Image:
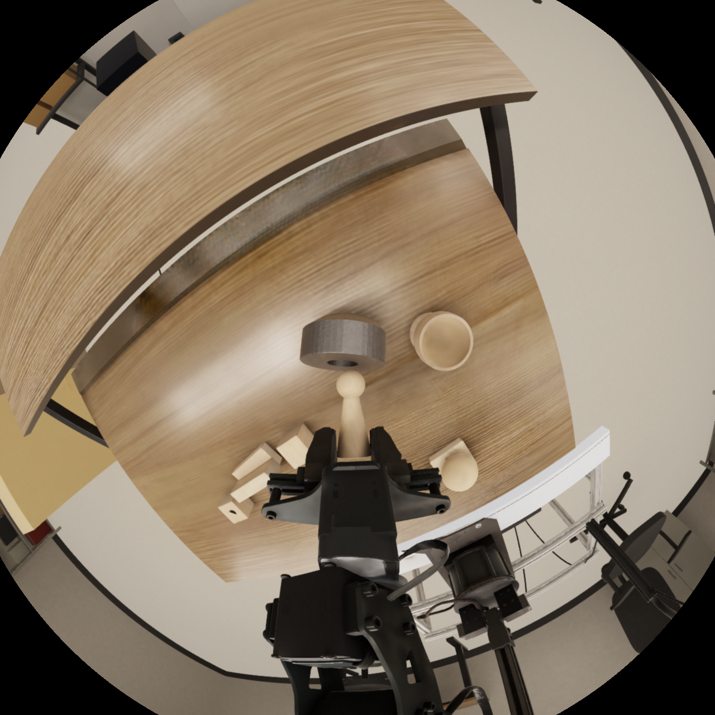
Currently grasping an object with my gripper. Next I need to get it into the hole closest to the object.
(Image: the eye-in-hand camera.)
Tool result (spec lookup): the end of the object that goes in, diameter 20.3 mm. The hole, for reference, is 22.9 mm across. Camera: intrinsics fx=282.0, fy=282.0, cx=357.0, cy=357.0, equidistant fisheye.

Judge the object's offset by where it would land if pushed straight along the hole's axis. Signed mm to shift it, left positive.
6 mm
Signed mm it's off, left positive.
-6 mm
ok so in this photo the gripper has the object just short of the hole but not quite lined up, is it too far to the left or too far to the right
too far to the right
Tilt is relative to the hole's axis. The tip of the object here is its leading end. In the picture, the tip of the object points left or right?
left
